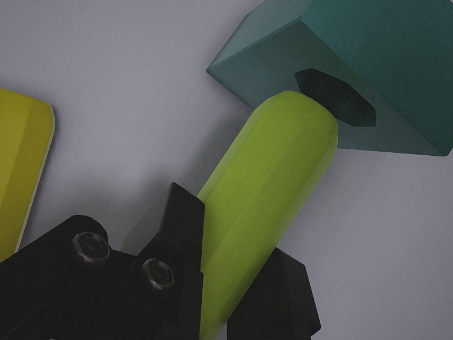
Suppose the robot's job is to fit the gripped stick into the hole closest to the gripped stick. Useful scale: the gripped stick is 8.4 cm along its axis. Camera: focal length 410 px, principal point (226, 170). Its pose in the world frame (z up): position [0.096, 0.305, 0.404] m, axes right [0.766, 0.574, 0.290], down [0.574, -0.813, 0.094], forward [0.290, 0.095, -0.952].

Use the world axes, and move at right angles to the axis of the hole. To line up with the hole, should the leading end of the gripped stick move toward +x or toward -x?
+x

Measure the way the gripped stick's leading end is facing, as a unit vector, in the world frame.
[-0.05, 1.00, 0.06]

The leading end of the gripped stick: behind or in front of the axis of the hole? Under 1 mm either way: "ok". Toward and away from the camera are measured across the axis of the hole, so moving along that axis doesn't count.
ok

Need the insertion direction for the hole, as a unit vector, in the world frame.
[0.00, 1.00, 0.00]

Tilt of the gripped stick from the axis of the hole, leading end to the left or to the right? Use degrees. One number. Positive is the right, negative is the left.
-1

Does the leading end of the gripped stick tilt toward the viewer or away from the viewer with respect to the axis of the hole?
Toward
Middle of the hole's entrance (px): (334, 99)
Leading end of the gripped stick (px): (310, 108)
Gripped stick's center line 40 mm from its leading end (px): (208, 262)
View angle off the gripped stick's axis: 75°
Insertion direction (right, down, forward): [0.57, -0.81, 0.09]
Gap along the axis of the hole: 4.6 mm
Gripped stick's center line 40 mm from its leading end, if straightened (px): (204, 261)
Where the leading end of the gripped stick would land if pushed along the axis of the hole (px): (322, 91)
